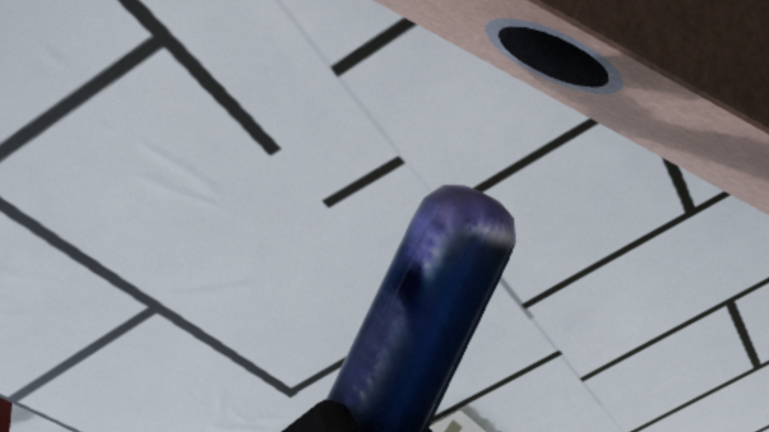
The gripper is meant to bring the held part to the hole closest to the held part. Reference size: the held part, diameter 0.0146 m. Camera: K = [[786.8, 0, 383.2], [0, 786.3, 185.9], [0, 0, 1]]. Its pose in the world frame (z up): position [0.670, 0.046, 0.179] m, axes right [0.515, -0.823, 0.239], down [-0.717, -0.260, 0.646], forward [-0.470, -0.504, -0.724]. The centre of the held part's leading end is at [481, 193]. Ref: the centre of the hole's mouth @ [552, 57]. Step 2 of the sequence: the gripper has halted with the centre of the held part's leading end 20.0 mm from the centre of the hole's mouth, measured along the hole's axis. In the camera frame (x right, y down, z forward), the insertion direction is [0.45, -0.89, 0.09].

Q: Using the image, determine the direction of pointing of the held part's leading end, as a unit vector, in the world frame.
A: [0.86, -0.13, -0.49]

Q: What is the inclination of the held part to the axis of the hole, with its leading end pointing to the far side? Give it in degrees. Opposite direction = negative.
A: -4

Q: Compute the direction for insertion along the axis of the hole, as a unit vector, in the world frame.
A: [0.83, -0.18, -0.53]

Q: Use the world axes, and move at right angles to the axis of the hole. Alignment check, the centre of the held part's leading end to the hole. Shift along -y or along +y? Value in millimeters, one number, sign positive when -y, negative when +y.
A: -3.0

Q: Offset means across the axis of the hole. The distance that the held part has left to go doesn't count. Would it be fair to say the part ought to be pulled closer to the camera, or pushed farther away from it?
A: pulled

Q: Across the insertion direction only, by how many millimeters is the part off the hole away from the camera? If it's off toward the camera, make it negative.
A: +5.8 mm

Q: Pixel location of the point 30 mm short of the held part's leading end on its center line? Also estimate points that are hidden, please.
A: [388, 388]

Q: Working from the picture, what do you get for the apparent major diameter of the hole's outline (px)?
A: 120 px

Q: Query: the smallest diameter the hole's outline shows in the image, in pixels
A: 39 px

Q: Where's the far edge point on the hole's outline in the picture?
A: [544, 74]

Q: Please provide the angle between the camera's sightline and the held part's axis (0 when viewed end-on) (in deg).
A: 86°

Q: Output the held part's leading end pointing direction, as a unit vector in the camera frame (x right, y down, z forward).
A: [0.43, -0.90, 0.02]

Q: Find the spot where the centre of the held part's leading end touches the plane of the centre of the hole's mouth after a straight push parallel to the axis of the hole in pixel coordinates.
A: [543, 68]
